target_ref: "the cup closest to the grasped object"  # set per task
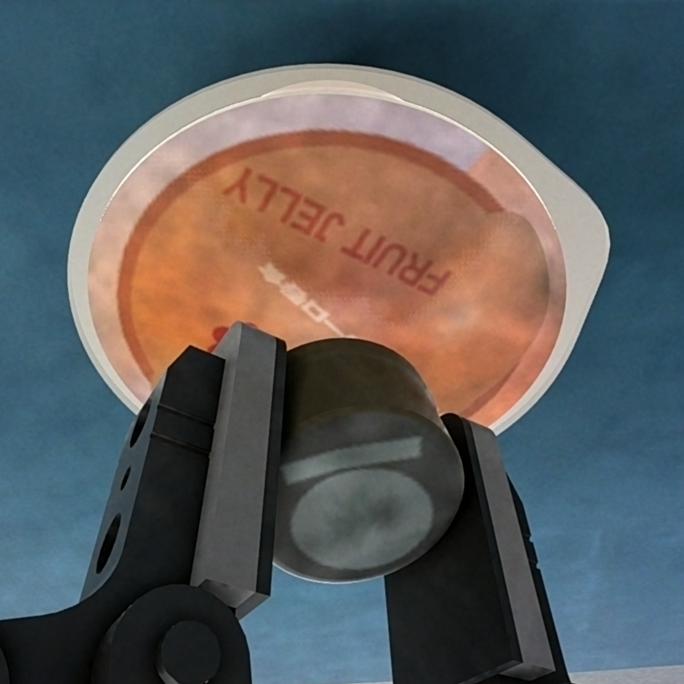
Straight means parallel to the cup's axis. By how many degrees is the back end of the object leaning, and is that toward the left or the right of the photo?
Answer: 10.8°, toward the right.
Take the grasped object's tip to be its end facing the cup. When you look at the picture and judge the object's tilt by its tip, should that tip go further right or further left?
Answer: The tip should go further right.
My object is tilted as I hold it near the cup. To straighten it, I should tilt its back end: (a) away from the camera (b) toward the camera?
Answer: a
